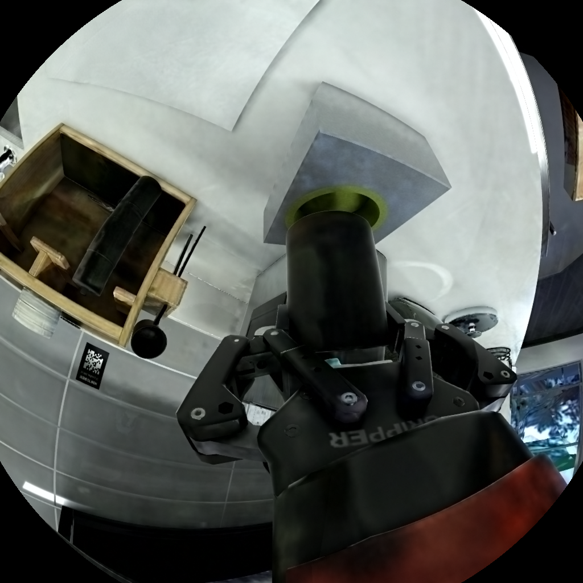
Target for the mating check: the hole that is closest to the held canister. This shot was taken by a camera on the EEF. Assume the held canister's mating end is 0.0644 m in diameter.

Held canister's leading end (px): (328, 234)
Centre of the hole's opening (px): (336, 219)
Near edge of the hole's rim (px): (333, 192)
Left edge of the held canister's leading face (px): (287, 239)
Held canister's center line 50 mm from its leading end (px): (335, 299)
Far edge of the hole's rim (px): (339, 239)
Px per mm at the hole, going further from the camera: 0.7
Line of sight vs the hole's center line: 57°
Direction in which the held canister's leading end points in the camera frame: [-0.04, -0.96, 0.29]
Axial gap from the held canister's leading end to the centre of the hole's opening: 9 mm
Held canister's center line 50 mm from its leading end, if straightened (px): (336, 300)
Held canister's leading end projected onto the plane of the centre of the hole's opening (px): (327, 223)
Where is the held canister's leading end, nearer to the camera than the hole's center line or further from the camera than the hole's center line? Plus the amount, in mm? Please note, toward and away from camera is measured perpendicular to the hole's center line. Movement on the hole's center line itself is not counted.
Further, 4 mm
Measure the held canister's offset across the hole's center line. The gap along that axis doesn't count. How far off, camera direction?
4 mm too far from the camera.
